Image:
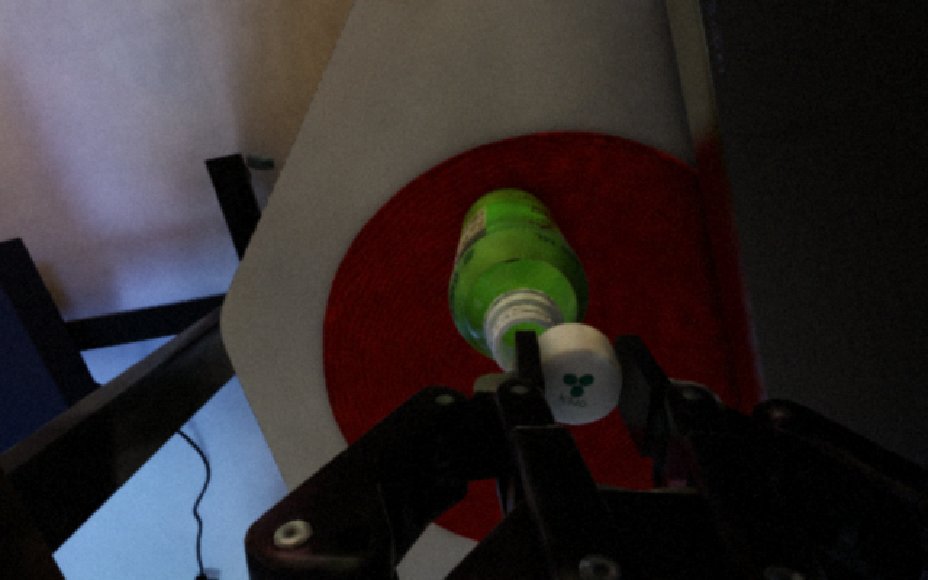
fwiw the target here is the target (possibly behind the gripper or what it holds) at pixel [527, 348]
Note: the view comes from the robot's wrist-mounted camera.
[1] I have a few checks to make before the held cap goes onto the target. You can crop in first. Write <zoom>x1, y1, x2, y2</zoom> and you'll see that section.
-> <zoom>410, 200, 680, 470</zoom>
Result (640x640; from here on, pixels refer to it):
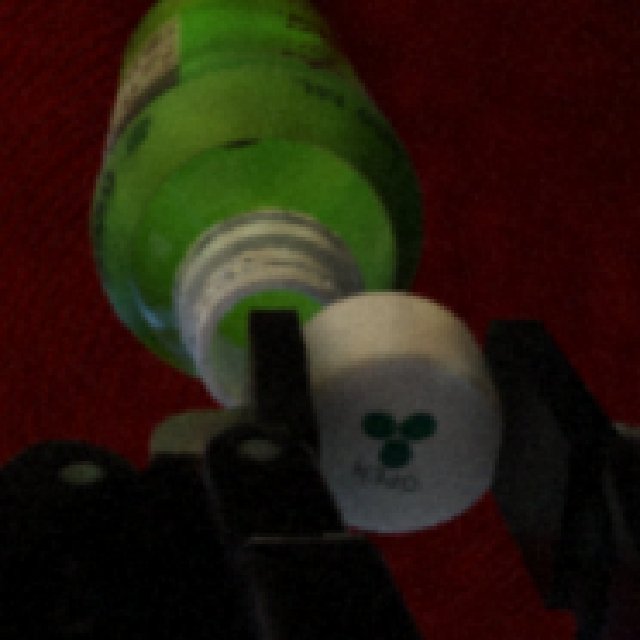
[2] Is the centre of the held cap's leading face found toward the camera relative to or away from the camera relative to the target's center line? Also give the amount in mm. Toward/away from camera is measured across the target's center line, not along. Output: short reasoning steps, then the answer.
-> Leading end at (379, 378), target at (277, 352)
Gap along the axis ≈ 8.1 mm
Pushed straight on, it lands at (370, 354)
Its miss has a component of 23.8 px away from the camera
Scale that way ≈ 5.92 px/mm
Offset = 23.8 / 5.92 = 4.0 mm
Final answer: 4.0 mm away
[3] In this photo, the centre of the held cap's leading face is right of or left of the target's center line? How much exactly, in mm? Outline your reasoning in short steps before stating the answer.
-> Leading end at (379, 378), target at (277, 352)
Gap along the axis ≈ 8.1 mm
Pushed straight on, it lands at (370, 354)
Its miss has a component of 90.0 px right
Scale that way ≈ 6.56 px/mm
Offset = 90.0 / 6.56 = 13.7 mm
Final answer: 13.7 mm right
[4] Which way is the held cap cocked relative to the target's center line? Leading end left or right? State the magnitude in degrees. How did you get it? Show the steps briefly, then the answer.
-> Leading end at (379, 378)
10 mm back along its center line: (388, 417)
If it were straight, that would be at (390, 410)
The difference has a component of 3.1 px left
At about 7.28 px/mm, that's 3.1 / 7.28 = 0.4 mm
Its back end leans asin(0.4 / 10) = 2° that way, so its leading end points right
Final answer: 2° right
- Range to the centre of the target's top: 18.6 cm
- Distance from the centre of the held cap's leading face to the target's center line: 14.3 mm
